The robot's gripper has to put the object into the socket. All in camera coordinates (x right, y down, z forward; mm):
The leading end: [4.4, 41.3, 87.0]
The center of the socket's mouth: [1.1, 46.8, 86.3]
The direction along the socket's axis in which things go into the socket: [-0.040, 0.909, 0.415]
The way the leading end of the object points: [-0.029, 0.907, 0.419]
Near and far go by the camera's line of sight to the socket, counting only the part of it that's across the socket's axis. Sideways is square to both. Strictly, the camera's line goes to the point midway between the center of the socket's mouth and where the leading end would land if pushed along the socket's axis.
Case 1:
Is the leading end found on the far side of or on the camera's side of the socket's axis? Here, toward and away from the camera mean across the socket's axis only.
Far side
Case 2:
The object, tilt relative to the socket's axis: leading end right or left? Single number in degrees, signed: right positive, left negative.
1
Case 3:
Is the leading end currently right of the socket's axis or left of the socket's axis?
Right
